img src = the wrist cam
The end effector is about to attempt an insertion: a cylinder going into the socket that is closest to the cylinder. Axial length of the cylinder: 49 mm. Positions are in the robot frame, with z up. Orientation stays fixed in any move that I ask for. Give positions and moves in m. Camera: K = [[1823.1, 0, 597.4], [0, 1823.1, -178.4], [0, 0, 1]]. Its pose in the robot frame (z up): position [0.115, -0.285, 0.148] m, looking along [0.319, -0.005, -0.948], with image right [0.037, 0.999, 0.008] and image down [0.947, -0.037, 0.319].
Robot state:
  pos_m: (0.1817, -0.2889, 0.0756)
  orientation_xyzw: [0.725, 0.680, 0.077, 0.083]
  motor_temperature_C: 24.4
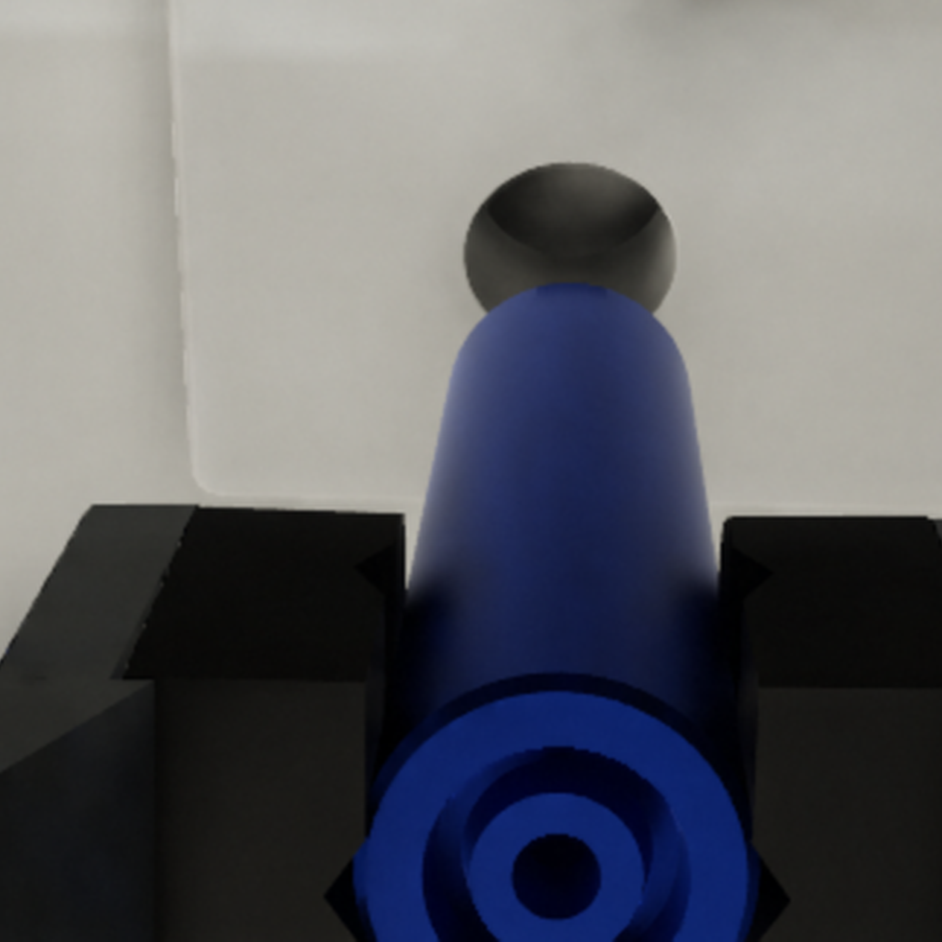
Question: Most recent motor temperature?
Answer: 24.4 C

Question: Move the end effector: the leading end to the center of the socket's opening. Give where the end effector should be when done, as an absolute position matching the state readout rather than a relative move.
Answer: (0.1862, -0.2892, 0.0512)

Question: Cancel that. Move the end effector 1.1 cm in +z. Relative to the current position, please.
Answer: (0.0000, 0.0000, 0.0110)
